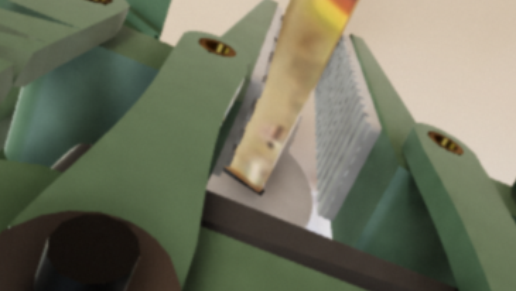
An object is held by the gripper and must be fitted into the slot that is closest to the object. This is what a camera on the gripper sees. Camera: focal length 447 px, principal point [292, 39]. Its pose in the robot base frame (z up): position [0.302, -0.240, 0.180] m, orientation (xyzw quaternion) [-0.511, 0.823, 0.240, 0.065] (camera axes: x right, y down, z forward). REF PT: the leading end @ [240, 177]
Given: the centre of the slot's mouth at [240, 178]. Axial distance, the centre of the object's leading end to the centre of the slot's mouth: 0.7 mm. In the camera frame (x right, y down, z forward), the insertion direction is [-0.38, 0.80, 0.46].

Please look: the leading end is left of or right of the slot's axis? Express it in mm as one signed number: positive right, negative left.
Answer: -0.3
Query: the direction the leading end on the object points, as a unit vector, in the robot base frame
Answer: [-0.61, 0.79, 0.10]
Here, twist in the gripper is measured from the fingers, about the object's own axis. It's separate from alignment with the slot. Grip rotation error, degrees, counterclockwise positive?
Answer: -26°
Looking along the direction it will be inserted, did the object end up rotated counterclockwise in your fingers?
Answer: No
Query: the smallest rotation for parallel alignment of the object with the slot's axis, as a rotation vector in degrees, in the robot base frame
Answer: [-5, -3, -2]
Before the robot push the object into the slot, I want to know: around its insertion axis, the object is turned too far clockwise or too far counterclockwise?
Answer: Too far clockwise
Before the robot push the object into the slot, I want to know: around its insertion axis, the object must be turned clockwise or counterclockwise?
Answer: Counterclockwise
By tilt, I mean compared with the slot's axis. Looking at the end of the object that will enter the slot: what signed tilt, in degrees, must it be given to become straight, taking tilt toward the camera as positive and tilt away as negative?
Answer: -6°
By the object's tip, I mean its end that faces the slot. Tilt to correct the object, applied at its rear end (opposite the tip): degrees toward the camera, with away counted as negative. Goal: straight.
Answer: 6°
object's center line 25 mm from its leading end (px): [264, 125]
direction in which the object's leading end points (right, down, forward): [-0.38, 0.85, 0.36]
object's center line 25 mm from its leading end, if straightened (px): [263, 129]
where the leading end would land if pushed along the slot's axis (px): [240, 178]
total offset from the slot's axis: 0.3 mm
